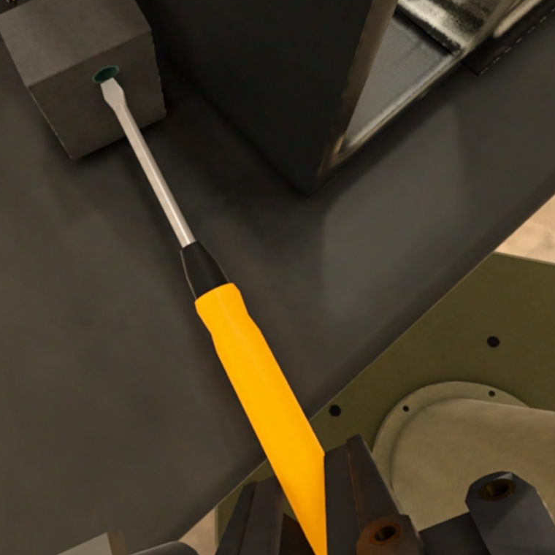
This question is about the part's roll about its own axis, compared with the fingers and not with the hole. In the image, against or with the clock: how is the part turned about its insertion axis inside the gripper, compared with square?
with the clock

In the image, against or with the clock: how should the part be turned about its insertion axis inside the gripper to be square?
against the clock

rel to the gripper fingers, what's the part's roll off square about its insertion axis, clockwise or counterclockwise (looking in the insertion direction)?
clockwise

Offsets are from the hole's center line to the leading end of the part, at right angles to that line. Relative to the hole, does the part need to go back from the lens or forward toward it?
Forward toward the lens, 1.6 mm.

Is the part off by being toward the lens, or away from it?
Away from the lens, 1.6 mm.

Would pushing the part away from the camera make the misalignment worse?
Yes

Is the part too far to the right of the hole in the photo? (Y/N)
N

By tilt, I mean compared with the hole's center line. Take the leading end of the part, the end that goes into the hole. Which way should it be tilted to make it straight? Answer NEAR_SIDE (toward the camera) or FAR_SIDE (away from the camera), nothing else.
NEAR_SIDE

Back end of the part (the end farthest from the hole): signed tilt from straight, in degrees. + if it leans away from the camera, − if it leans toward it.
-2°

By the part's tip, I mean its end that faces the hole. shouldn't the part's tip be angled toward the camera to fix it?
yes
